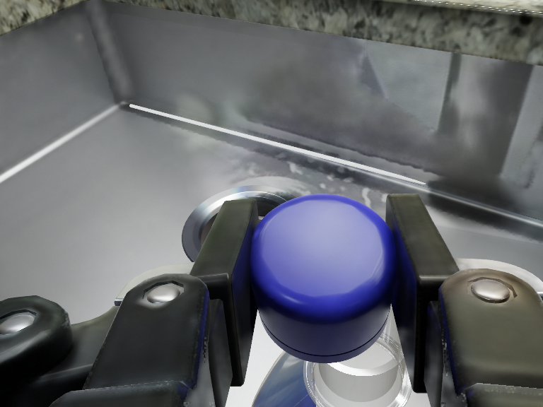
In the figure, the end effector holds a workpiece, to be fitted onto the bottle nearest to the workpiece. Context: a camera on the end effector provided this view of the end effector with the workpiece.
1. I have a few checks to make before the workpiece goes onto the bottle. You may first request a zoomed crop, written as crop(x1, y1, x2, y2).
crop(160, 97, 470, 407)
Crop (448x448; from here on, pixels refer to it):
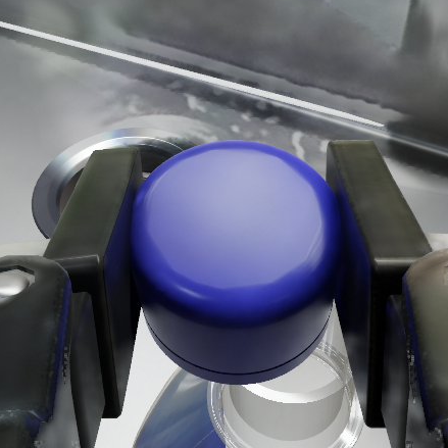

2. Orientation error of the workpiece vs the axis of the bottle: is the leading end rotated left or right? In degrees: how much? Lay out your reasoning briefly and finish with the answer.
Leading end at x=235, y=293
20 mm back along its center line: x=232, y=222
If it were straight, that would be at x=230, y=206
The difference has a component of 2.2 px right
At about 7.26 px/mm, that's 2.2 / 7.26 = 0.3 mm
Its top leans asin(0.3 / 20) = 1° that way, so its leading end points left
=> Left, 1°

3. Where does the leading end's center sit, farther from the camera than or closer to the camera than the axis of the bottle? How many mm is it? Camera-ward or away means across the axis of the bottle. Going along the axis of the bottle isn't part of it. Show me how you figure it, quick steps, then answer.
Leading end at x=235, y=293, bottle at x=288, y=335
Gap along the axis ≈ 15.5 mm
Pushed straight on, it lands at x=238, y=347
Its miss has a component of 13.5 px closer to the camera
Scale that way ≈ 4.98 px/mm
Offset = 13.5 / 4.98 = 2.7 mm
=> Closer, 2.7 mm

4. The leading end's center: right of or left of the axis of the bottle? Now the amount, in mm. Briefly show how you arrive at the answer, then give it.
Leading end at x=235, y=293, bottle at x=288, y=335
Gap along the axis ≈ 15.5 mm
Pushed straight on, it lands at x=238, y=347
Its miss has a component of 50.0 px left
Scale that way ≈ 5.77 px/mm
Offset = 50.0 / 5.77 = 8.7 mm
=> Left, 8.7 mm

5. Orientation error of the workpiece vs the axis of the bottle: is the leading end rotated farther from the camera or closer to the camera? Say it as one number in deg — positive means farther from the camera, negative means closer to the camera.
8

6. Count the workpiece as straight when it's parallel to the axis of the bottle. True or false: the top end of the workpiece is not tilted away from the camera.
True

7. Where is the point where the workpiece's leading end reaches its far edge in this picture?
x=237, y=216

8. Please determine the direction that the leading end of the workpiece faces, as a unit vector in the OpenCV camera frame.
[0.10, 0.65, 0.75]
